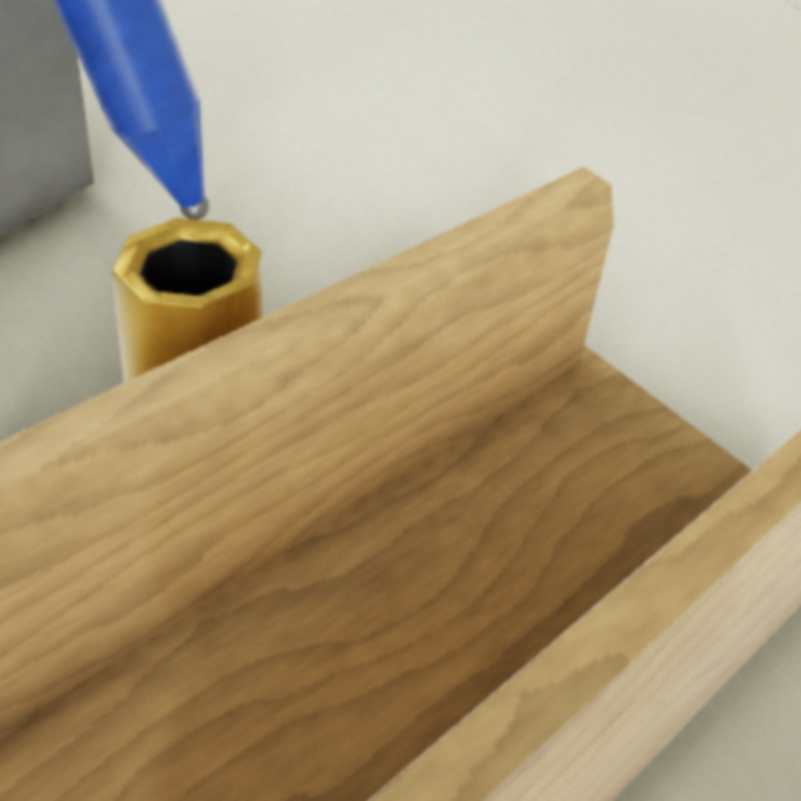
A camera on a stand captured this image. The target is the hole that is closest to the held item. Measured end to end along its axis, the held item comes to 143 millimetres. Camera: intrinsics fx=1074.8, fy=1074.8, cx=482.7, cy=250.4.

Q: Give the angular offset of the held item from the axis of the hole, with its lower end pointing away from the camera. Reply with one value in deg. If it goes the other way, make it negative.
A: -8

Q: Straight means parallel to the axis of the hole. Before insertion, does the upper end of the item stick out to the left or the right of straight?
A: left

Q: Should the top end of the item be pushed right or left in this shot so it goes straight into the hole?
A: Right.

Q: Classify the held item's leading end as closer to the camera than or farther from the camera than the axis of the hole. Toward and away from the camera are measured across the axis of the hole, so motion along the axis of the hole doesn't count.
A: farther

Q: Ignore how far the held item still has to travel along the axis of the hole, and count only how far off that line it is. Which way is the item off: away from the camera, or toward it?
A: away
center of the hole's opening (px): (188, 259)
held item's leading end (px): (199, 217)
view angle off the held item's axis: 63°
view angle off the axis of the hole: 51°
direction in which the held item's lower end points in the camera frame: [0.20, 0.81, 0.55]
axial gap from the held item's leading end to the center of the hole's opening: 3.9 mm
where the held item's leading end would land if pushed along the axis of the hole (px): (200, 242)
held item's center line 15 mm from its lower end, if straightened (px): (194, 114)
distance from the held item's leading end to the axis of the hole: 3.6 mm
